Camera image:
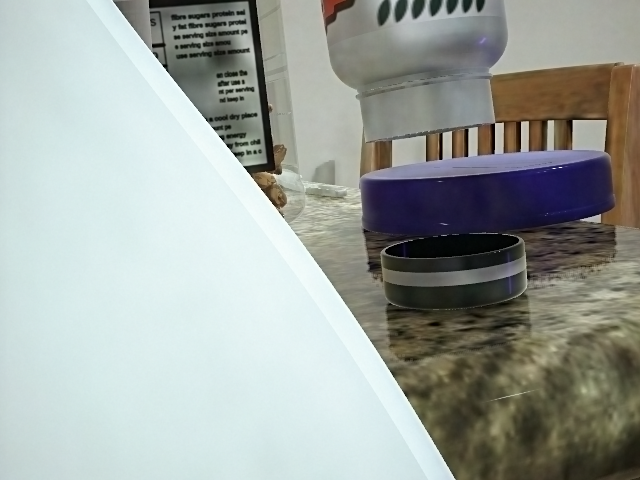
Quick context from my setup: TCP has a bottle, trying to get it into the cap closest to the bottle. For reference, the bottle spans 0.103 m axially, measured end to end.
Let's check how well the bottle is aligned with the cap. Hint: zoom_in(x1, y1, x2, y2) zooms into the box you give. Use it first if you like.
zoom_in(270, 0, 610, 340)
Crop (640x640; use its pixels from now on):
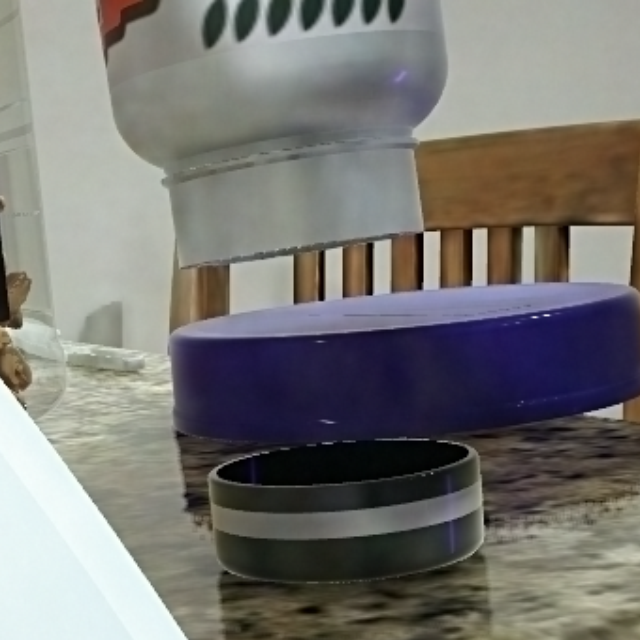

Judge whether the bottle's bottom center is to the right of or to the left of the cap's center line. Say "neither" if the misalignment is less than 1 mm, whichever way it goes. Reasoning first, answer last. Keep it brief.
Bottom at (300, 250), cap at (341, 461)
Gap along the axis ≈ 31.3 mm
Pushed straight in, it lands at (319, 455)
Its miss has a component of 21.3 px to the left
Scale that way ≈ 6.7 px/mm
Offset = 21.3 / 6.7 = 3.2 mm
Answer: Left

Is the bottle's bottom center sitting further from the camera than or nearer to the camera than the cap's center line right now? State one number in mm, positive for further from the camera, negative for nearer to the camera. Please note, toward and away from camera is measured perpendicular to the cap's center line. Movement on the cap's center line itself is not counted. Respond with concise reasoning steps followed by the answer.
Bottom at (300, 250), cap at (341, 461)
Gap along the axis ≈ 31.3 mm
Pushed straight in, it lands at (319, 455)
Its miss has a component of 8.3 px further from the camera
Scale that way ≈ 1.06 px/mm
Offset = 8.3 / 1.06 = 7.8 mm
Answer: +7.8

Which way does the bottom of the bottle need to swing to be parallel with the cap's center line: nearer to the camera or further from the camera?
Further

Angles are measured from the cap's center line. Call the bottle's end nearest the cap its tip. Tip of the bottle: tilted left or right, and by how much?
Right by 3°

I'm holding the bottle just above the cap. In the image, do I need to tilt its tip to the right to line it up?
No
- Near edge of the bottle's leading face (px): (299, 246)
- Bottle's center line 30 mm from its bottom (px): (273, 50)
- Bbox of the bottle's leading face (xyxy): [179, 231, 423, 268]
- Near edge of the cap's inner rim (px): (344, 483)
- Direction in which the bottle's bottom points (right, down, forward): [0.15, 0.99, 0.07]
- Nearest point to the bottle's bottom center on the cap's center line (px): (322, 250)
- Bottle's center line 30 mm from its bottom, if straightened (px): (282, 47)
